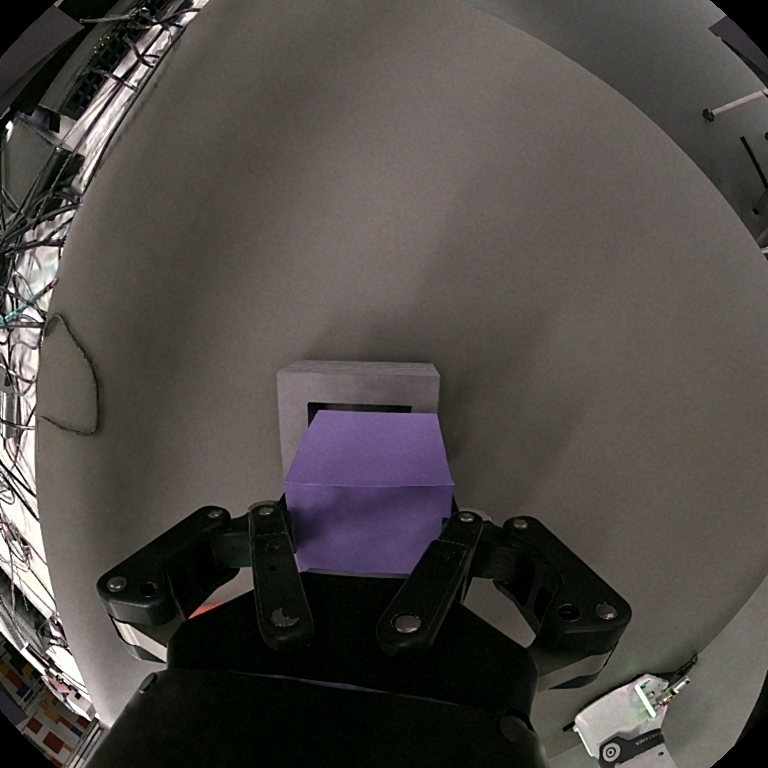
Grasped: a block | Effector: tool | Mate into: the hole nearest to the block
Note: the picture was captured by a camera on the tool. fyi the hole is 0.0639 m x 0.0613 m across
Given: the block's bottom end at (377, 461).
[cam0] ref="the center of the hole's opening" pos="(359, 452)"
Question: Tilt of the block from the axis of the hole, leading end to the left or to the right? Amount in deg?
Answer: Left, 1°
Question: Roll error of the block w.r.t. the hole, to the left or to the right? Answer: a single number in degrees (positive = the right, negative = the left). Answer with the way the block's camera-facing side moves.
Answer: 0
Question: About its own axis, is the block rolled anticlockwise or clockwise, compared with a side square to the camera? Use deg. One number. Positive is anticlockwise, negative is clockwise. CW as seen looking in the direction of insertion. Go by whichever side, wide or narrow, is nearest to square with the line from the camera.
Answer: 6
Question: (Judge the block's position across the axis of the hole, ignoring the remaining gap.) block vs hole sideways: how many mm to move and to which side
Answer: 11 mm, left
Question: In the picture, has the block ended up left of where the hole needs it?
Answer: No
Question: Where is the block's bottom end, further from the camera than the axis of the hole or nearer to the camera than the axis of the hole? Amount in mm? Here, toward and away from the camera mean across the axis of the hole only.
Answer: Nearer, 7 mm
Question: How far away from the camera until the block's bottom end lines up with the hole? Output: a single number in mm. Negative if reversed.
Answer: 7
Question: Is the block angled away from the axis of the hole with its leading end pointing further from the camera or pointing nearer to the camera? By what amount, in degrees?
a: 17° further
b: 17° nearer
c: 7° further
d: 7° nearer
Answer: d
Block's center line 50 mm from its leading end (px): (369, 524)
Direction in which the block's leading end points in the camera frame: [0.05, -0.32, 0.95]
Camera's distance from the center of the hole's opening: 21.0 cm
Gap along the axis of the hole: 23 mm
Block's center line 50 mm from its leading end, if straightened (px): (369, 512)
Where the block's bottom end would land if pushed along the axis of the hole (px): (380, 445)
